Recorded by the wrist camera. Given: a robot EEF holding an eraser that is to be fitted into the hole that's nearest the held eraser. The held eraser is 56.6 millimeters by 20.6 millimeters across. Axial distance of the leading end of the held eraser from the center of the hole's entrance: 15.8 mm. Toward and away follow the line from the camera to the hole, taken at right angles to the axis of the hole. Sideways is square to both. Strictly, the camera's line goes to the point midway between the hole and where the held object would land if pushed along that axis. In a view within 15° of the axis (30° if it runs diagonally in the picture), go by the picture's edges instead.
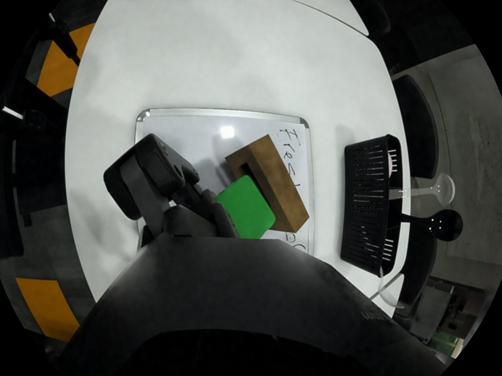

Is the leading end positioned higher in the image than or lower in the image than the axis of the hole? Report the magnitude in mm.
lower, 12.2 mm
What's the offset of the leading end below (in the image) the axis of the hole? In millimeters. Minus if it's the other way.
12.2
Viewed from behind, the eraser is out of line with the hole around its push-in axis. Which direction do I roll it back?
Clockwise
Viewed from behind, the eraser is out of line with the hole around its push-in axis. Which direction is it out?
Counterclockwise
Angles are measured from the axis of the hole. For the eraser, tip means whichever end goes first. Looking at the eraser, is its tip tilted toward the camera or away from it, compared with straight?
away
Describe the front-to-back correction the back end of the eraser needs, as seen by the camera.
Leaning away from the camera
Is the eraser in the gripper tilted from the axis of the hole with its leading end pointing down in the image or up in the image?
up
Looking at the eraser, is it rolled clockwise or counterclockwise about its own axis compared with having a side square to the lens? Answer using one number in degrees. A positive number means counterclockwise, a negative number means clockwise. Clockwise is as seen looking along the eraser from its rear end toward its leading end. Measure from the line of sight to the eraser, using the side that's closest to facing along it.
-16
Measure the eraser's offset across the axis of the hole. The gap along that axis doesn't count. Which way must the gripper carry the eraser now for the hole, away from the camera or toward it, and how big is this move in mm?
Away from the camera, 16.3 mm.
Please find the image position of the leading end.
(257,198)
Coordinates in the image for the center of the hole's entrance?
(254,186)
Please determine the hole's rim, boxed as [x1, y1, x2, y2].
[236, 162, 271, 207]
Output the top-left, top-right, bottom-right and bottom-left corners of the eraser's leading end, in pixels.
(238,179), (249,174), (276,217), (264,219)
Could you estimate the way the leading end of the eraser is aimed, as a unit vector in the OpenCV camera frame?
[0.63, -0.52, 0.57]
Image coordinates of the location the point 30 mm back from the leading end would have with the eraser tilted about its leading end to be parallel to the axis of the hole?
(235,215)
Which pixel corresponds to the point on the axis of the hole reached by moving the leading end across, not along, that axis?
(244,193)
